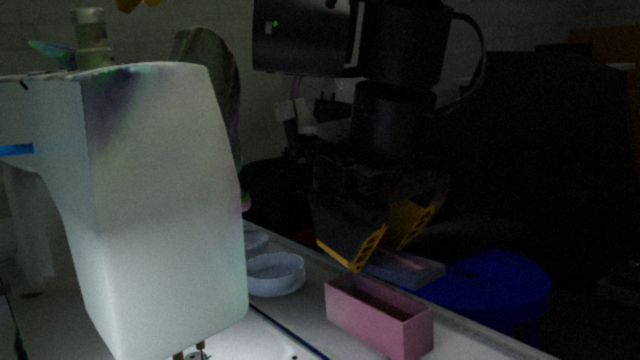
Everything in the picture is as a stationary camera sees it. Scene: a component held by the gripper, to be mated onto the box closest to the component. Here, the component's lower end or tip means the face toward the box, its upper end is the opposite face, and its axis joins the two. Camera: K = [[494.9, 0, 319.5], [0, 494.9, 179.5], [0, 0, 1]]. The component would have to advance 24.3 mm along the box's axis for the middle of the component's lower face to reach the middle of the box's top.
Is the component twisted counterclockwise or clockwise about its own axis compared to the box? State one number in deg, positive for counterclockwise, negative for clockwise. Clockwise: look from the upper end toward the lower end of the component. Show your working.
Across its lower end, its midline runs from [339, 250] to [431, 282]
Matched to the box, that would run from [342, 249] to [427, 283]
So it's rolled about 4° counterclockwise
Answer: 4
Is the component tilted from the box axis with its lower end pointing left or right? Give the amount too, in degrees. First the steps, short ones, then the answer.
Lower end at [381, 264]
10 mm back along its center line: [380, 253]
If it were straight, that would be at [380, 253]
The difference has a component of 0.1 px left
At about 1.26 px/mm, that's 0.1 / 1.26 = 0.1 mm
Its upper end leans asin(0.1 / 10) = 1° that way, so its lower end points right
Answer: right, 1°
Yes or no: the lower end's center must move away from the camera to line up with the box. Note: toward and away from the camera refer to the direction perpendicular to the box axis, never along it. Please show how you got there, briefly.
Lower end at [381, 264], box at [374, 294]
Gap along the axis ≈ 24.3 mm
Pushed straight on, it lands at [382, 292]
Its miss has a component of 1.7 px away from the camera
Scale that way ≈ 0.59 px/mm
Offset = 1.7 / 0.59 = 2.9 mm
Answer: no
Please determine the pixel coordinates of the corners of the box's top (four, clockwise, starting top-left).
[323, 282], [352, 270], [434, 308], [402, 324]
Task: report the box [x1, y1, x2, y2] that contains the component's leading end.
[324, 244, 446, 291]
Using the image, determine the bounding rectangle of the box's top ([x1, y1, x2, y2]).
[323, 270, 434, 324]
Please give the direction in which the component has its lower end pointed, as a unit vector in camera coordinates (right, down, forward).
[0.08, 0.97, 0.24]
